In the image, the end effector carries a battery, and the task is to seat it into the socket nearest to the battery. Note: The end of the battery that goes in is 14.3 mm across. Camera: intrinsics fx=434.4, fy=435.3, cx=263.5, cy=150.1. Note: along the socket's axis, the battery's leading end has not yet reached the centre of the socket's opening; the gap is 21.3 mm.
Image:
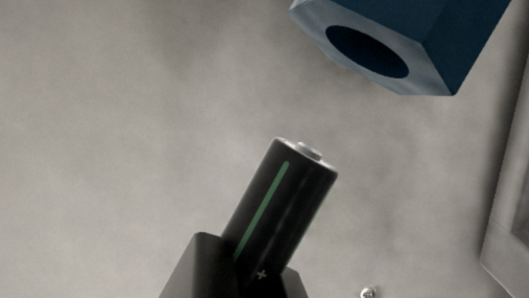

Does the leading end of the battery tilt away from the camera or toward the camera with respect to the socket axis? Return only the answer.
Toward
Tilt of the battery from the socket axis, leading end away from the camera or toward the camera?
Toward
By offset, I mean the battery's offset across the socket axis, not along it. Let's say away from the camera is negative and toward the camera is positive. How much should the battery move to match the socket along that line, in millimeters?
-1.6 mm
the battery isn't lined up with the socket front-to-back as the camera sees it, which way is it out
forward, toward the camera
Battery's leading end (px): (310, 147)
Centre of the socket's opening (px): (366, 53)
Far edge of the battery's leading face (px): (311, 145)
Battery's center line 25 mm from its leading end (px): (247, 258)
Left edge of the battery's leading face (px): (279, 130)
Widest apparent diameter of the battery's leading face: 72 px
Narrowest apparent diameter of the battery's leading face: 6 px
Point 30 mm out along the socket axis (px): (286, 186)
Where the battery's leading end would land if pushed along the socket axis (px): (368, 51)
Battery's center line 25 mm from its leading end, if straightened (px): (242, 262)
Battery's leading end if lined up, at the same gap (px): (309, 147)
